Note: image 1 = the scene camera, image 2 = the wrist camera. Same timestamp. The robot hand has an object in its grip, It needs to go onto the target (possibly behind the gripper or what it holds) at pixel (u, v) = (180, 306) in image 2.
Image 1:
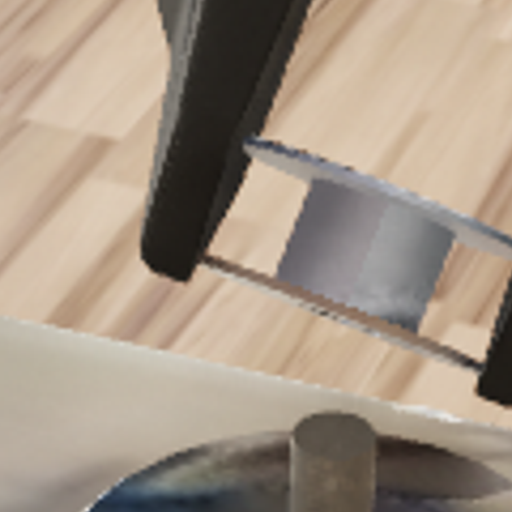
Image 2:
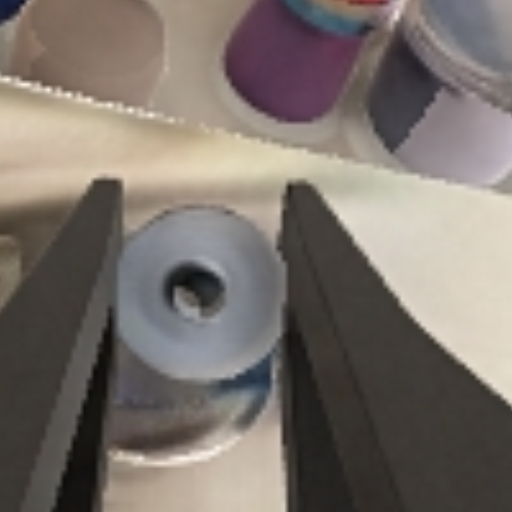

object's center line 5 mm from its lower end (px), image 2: [200, 291]
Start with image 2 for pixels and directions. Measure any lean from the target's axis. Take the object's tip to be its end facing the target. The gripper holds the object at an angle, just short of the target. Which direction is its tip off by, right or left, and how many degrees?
Right, 13 degrees
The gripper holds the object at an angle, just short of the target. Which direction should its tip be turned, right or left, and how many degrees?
Left, 13 degrees
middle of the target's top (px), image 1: [334, 435]
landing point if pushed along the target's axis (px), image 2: [181, 311]
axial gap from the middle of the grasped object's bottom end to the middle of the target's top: 8.6 mm
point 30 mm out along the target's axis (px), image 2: [255, 193]
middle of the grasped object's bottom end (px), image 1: [339, 319]
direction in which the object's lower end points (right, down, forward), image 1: [-0.36, 0.93, -0.05]
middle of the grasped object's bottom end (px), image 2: [199, 285]
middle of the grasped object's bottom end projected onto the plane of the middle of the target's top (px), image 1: [334, 427]
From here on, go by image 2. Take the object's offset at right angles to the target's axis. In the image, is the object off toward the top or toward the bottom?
Bottom
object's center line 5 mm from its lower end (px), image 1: [368, 248]
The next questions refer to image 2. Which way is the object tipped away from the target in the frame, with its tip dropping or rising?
rising
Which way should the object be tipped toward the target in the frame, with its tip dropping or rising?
dropping
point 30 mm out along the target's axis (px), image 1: [354, 31]
